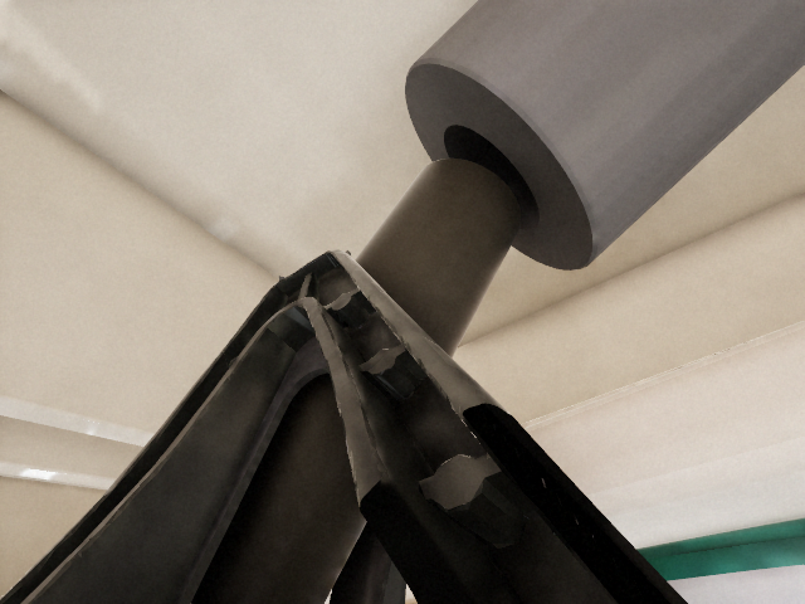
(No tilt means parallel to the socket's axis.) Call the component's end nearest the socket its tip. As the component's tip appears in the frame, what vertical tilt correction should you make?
Tip tilted down
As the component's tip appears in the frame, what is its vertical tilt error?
Tip tilted up
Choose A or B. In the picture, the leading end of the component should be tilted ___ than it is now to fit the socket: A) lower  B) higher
A
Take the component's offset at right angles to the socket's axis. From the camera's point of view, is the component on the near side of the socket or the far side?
The far side.
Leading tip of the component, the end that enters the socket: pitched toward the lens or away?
Away
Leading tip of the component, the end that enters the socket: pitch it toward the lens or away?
Toward the lens
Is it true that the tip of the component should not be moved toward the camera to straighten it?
No
